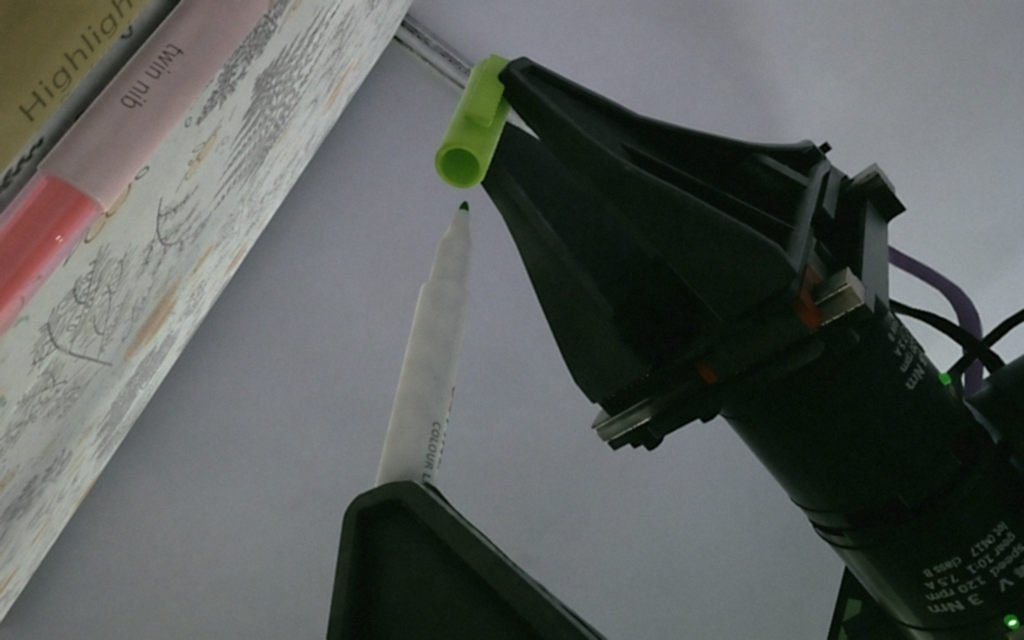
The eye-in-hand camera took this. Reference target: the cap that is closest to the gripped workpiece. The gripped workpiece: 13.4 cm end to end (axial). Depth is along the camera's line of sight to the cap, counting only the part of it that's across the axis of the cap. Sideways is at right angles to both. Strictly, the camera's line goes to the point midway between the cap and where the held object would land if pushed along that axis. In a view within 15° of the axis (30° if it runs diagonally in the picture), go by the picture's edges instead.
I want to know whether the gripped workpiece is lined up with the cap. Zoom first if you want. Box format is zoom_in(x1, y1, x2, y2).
zoom_in(360, 100, 600, 340)
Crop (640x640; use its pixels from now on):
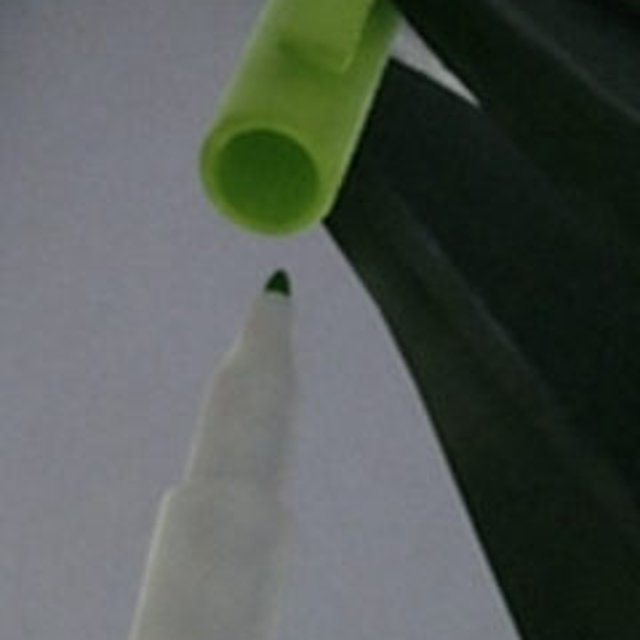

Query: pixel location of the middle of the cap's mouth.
(266, 176)

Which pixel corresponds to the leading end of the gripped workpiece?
(281, 270)

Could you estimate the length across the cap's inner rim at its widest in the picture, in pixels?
107 px

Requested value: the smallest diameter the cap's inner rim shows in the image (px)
89 px

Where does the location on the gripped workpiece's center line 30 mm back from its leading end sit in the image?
(214, 589)

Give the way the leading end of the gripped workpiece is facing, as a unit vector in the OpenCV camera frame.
[0.13, -0.86, 0.49]

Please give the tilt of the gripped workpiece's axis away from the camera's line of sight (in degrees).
52 deg

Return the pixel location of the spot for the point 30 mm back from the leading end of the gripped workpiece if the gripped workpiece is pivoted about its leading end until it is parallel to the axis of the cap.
(190, 507)

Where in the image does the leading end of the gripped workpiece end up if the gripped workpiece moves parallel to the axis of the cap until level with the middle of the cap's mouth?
(286, 257)

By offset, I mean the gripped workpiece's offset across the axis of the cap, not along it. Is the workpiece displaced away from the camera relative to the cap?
Yes

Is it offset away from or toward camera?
Away

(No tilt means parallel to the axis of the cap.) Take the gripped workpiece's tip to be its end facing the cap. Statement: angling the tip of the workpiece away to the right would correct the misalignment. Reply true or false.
true

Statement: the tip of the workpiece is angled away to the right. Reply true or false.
false

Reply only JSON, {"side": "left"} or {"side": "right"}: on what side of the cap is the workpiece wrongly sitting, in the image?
{"side": "right"}

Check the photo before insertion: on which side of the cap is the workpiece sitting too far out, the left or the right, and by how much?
The right, 3.9 mm

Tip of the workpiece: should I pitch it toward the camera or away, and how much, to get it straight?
Away, 16°

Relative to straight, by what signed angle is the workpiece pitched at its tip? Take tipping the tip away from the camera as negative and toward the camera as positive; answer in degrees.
+16°

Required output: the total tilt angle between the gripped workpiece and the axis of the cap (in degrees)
17 deg
